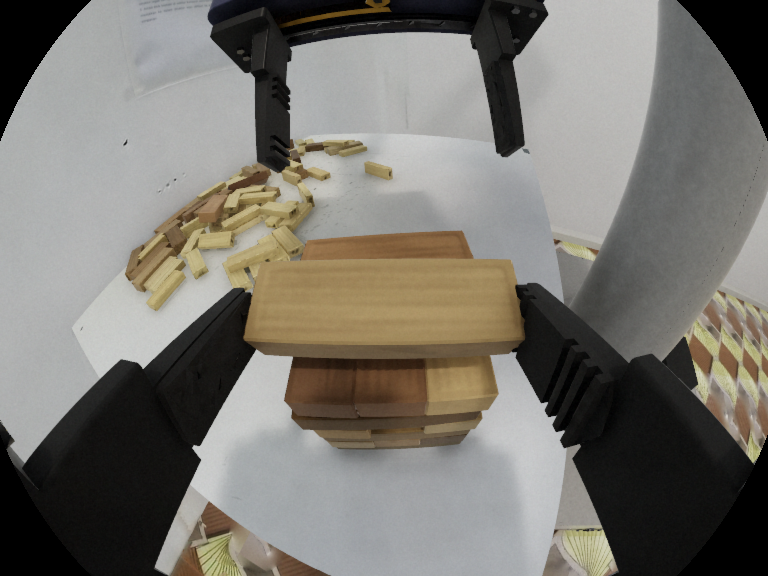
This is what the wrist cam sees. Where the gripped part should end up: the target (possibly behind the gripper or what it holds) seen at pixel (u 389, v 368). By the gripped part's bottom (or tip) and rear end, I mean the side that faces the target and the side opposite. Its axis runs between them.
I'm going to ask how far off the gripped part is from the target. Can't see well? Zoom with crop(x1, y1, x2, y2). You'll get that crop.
crop(230, 150, 640, 560)
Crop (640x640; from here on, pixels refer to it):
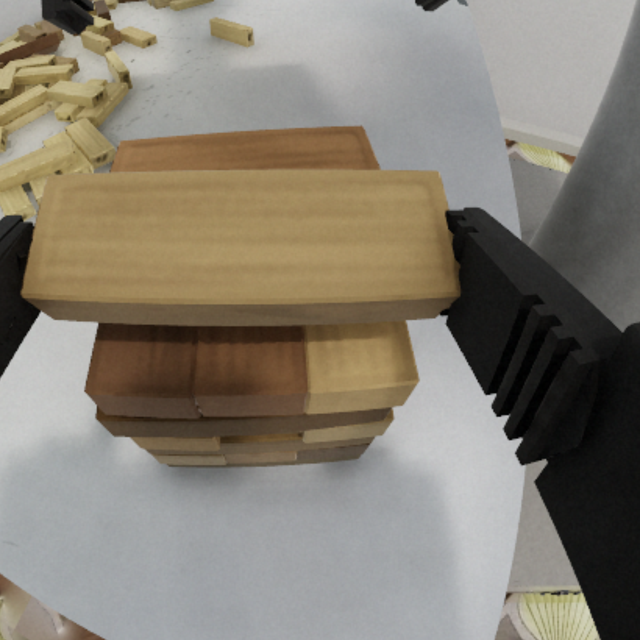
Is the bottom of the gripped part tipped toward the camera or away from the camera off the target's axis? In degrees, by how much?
17° away
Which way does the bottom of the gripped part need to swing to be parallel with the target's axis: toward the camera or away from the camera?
toward
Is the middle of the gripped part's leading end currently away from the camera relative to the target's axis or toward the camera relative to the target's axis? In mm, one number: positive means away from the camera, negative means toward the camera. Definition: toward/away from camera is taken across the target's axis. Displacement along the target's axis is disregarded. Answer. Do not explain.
4.5
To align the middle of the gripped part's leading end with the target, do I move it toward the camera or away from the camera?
toward
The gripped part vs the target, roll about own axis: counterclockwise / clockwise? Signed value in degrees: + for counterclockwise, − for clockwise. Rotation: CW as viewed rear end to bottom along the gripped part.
-1
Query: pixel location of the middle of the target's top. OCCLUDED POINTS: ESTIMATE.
(249, 341)
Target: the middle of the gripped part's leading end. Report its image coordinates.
(243, 264)
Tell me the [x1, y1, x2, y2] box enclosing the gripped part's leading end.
[52, 207, 436, 320]
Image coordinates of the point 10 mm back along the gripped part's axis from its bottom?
(241, 239)
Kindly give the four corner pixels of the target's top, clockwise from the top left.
(196, 297), (300, 292), (310, 391), (190, 395)
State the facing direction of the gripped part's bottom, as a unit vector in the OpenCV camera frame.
[0.03, 0.48, 0.88]
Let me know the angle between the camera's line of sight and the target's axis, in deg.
29
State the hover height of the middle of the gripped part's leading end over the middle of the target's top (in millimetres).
19.0
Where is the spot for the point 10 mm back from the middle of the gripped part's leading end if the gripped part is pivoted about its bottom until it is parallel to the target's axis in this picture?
(238, 223)
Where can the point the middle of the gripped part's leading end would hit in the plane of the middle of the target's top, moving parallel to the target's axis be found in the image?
(249, 322)
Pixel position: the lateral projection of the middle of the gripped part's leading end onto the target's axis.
(243, 285)
